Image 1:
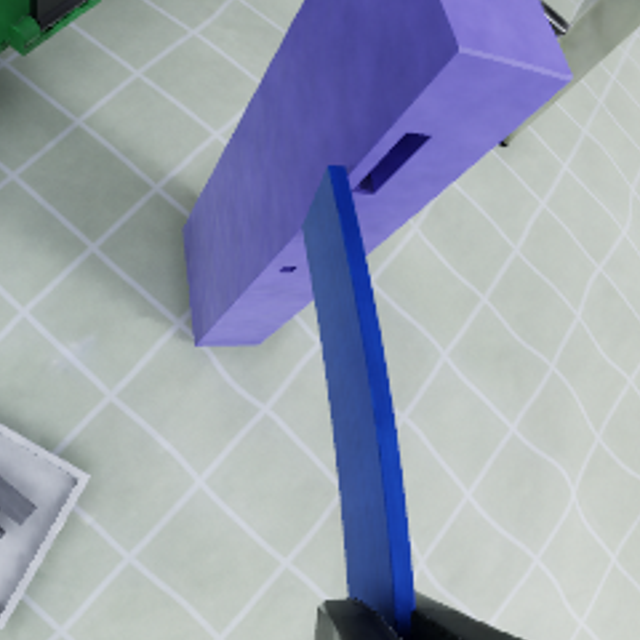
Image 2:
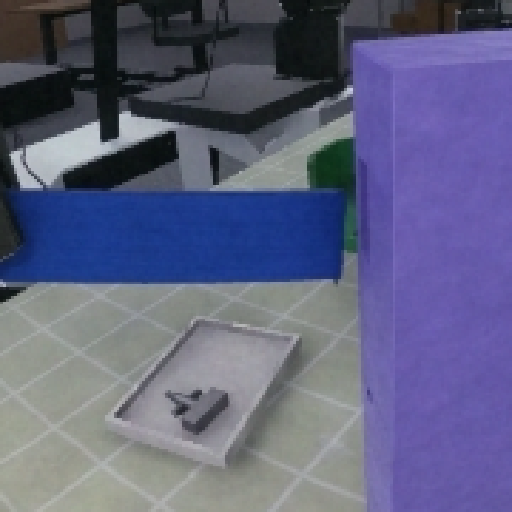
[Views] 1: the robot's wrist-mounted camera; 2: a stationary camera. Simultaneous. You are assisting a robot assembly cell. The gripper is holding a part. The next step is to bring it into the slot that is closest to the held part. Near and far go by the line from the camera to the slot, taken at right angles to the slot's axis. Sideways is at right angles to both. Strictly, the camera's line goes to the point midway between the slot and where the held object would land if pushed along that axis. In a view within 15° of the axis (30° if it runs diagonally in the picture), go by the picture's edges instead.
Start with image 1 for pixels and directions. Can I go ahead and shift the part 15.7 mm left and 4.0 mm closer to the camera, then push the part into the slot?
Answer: No. That move goes the wrong way. Swing the part's back end 7° farther from the camera, pivoting on its leading end. Turn it 8° clockwise, as seen from its back end. Move the part 15.7 mm right and 4.0 mm closer to the camera. Then slide it straight in.
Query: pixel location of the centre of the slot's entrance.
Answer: [389, 165]
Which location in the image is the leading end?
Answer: [322, 197]
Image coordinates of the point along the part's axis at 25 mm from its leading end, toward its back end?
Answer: [342, 301]
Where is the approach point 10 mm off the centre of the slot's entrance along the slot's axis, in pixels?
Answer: [399, 208]
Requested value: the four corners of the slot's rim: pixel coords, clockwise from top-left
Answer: [406, 132], [432, 135], [373, 194], [350, 192]
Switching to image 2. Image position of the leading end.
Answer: [343, 234]
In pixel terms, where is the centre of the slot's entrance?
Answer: [364, 212]
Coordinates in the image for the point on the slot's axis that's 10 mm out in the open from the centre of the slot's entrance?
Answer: [323, 218]
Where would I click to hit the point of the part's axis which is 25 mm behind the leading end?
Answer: [246, 236]
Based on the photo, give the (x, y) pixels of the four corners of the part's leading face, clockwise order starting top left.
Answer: [343, 188], [347, 192], [342, 279], [339, 273]
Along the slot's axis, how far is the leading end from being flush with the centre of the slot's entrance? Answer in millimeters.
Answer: 2.6 mm
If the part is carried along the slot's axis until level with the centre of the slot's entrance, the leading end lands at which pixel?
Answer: [352, 232]
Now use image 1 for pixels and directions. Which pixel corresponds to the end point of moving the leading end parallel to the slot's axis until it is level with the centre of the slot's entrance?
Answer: [320, 187]
